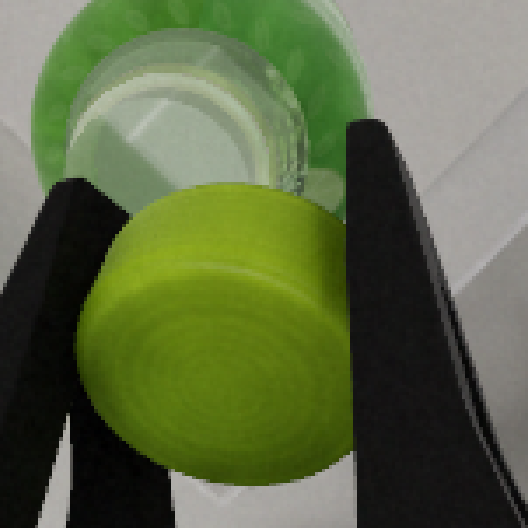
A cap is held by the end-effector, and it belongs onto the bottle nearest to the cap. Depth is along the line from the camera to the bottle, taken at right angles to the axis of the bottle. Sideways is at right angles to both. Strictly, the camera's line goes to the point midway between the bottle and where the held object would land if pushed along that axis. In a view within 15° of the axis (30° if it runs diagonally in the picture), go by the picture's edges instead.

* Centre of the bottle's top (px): (154, 193)
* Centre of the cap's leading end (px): (245, 310)
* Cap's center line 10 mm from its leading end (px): (226, 374)
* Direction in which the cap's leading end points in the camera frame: [0.24, -0.46, 0.86]
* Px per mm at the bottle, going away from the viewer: 7.2
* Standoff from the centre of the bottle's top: 31 mm
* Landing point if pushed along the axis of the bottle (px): (264, 228)

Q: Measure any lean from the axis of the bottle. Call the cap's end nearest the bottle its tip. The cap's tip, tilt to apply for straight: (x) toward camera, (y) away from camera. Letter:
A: y

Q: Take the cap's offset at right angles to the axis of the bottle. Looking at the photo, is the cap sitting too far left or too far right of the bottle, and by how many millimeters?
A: Too far right, 15 mm

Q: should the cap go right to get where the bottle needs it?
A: no
